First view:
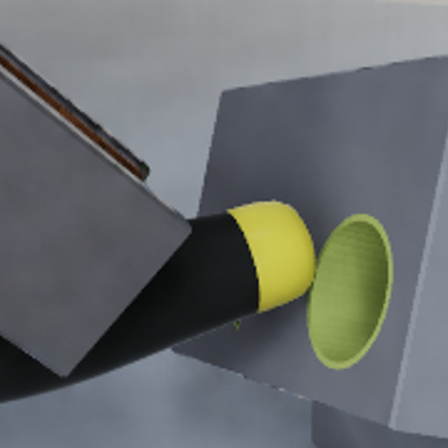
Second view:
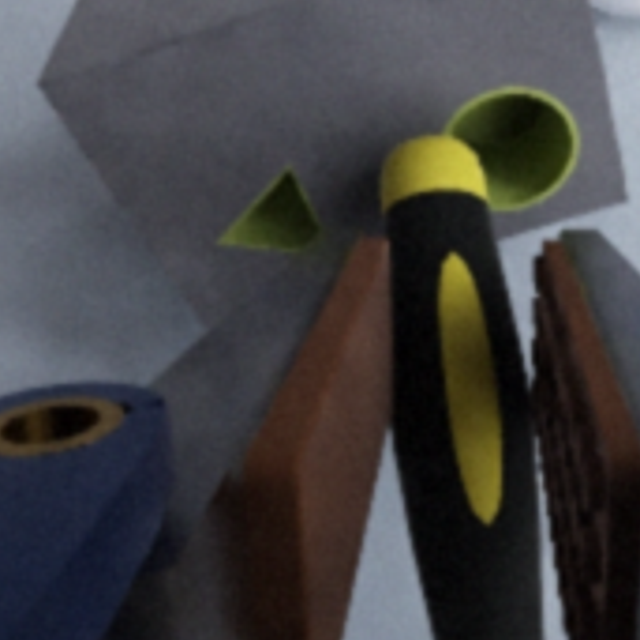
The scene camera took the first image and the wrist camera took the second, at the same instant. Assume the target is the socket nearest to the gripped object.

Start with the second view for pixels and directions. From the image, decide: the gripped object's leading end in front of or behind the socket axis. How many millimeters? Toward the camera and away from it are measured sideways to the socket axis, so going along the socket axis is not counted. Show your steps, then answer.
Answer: The second view: leading end at (428, 150), socket at (509, 152)
The first view: leading end at (304, 243), socket at (347, 291)
Let g be the gap along the axis, d the offset away from the second view's camera, and s the offset to the right in the second view
s ≈ -10.4 mm
In the second view it looks -3.3 mm out along the axis: 0.55 g + 0.83 d + 0.06 s = -3.3
In the first view it looks 6.6 mm out along the axis: 0.86 g + 0.03 d - 0.51 s = 6.6
Solving: g = 1.7 mm, d = -4.3 mm
Answer: in front, 4.3 mm

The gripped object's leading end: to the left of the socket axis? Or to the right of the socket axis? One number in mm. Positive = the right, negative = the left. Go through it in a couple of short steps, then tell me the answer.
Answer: Leading end at (428, 150), socket at (509, 152)
Gap along the axis ≈ 1.7 mm
Pushed straight in, it lands at (427, 143)
Its miss has a component of 77.9 px to the left
Scale that way ≈ 7.47 px/mm
Offset = 77.9 / 7.47 = 10.4 mm
Answer: -10.4

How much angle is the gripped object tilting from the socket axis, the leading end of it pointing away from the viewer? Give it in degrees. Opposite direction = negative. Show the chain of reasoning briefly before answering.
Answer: If it were straight, the gripped object would be seen about 32° from end-on
It's seen about 60° from end-on
Its tail end leans 60 - 32 = 28° away from the viewer, so its leading end points toward the viewer
Answer: -28
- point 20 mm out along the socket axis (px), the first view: (199, 261)
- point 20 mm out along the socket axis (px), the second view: (535, 243)
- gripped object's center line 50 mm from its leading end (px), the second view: (477, 543)
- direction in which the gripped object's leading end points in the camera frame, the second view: [-0.13, -0.93, 0.35]
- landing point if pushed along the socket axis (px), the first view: (316, 245)

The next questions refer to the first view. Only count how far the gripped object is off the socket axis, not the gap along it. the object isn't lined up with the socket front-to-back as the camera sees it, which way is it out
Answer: back, away from the camera

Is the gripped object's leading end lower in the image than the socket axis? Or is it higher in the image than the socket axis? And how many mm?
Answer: higher, 4.8 mm

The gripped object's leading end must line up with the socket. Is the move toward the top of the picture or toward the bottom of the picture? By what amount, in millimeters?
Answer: down, 4.8 mm

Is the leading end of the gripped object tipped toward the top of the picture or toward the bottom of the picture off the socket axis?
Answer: up

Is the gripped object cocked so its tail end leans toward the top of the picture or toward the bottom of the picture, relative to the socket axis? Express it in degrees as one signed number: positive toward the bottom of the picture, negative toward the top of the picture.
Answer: 27
